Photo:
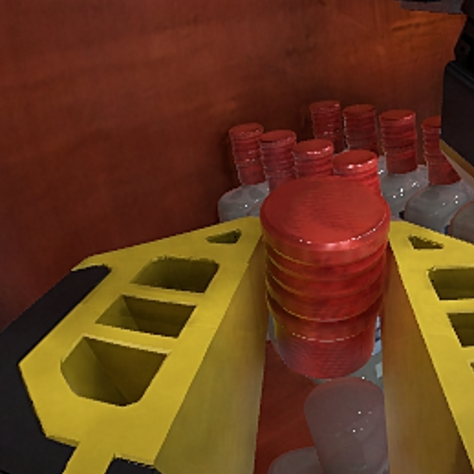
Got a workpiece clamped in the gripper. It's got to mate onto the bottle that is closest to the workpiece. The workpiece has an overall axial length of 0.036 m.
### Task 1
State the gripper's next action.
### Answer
Tilt the workpiece's back end 7° left and 9° farther from the camera, pivoting on its bottom. Move the workpiece 0.1 cm right and 0.4 cm closer to the camera. Then slide it straight on.

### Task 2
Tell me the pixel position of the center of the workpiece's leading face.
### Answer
(325, 342)

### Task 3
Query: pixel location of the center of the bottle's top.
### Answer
(344, 404)

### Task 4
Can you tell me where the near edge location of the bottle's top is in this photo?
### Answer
(351, 434)

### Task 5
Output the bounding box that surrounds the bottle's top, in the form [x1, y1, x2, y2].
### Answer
[304, 376, 385, 435]

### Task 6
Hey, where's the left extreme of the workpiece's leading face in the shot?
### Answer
(276, 346)

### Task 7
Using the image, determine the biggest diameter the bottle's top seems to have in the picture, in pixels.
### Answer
82

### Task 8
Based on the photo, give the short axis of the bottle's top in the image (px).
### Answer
58

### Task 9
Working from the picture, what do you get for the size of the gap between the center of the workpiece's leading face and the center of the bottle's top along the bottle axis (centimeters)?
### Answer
1.7

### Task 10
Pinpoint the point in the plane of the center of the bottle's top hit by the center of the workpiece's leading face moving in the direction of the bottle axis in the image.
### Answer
(336, 392)

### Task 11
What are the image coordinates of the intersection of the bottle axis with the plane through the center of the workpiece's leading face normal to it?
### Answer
(334, 355)
